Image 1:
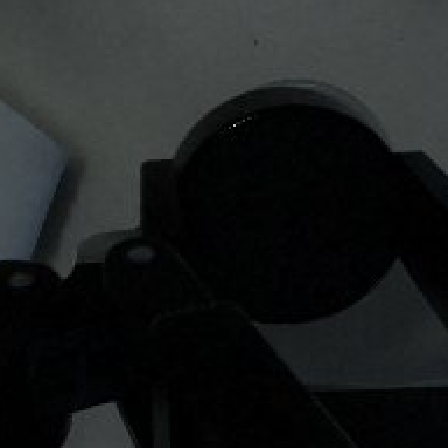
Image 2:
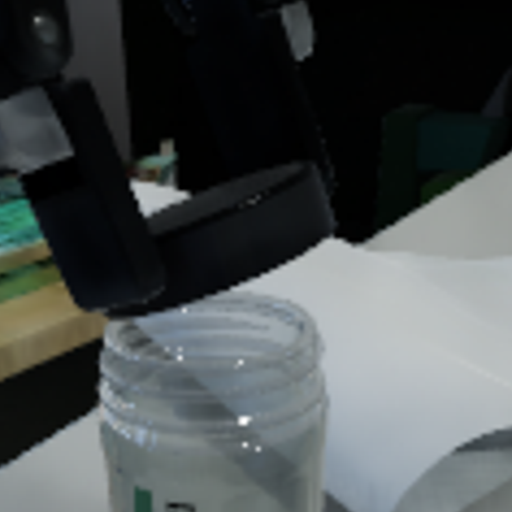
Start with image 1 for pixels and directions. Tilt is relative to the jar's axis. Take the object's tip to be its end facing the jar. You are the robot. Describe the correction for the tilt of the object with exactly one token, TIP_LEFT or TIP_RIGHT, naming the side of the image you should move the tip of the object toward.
TIP_RIGHT
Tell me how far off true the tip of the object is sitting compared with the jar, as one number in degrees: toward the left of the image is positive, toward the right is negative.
7°
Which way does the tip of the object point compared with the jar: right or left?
Left
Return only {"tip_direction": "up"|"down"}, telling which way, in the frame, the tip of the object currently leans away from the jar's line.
{"tip_direction": "up"}
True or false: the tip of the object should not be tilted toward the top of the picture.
True
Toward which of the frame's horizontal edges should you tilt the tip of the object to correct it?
Toward the bottom edge
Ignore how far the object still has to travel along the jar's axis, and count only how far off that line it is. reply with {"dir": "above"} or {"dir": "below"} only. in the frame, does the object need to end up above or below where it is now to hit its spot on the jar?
{"dir": "above"}
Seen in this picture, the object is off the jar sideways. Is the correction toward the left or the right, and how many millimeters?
Toward the right, 6.3 mm
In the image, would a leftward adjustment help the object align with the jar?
No
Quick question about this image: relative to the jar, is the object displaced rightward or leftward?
It's displaced leftward.
